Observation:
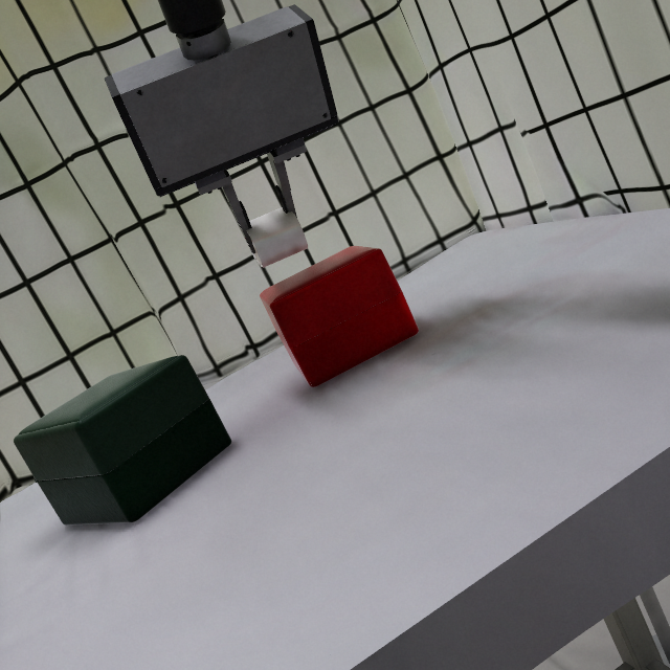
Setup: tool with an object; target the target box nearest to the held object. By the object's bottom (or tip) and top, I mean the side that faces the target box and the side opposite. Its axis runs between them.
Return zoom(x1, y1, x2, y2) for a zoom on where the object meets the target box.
zoom(190, 130, 410, 350)
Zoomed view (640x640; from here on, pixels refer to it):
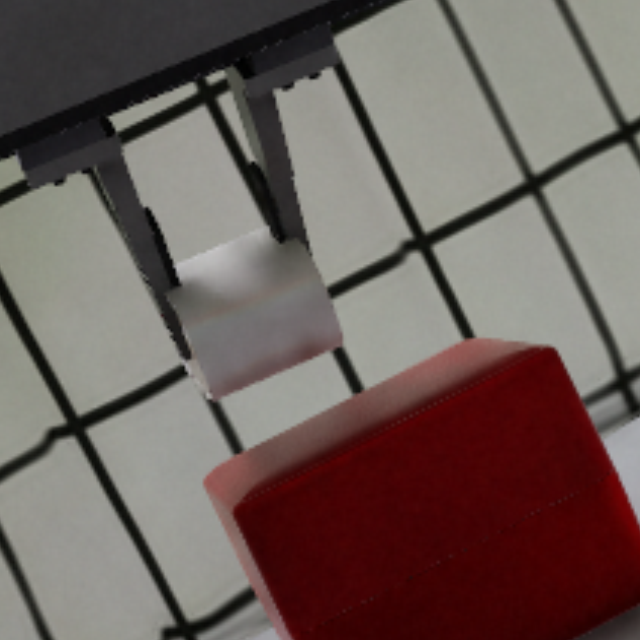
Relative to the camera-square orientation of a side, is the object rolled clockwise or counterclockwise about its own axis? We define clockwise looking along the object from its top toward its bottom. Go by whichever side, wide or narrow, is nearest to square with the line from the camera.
Counterclockwise
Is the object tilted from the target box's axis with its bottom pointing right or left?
Left
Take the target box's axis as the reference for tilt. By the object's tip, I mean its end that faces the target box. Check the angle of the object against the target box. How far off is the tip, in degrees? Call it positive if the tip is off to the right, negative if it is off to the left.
-5°
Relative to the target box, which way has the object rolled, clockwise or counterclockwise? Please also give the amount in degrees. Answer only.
0°
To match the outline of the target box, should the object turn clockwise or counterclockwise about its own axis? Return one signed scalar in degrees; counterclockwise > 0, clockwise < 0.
0
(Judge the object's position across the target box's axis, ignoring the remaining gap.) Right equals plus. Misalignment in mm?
-20.6 mm
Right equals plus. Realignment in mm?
20.6 mm
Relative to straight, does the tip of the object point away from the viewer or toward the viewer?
away
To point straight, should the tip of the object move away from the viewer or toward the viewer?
toward
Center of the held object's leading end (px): (265, 364)
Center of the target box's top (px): (362, 406)
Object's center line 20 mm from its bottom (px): (240, 303)
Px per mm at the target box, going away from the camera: 0.4
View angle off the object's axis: 76°
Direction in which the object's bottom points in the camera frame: [0.34, 0.87, 0.35]
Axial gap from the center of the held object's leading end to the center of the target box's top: 22.5 mm
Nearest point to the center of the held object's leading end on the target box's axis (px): (328, 337)
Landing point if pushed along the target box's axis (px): (298, 431)
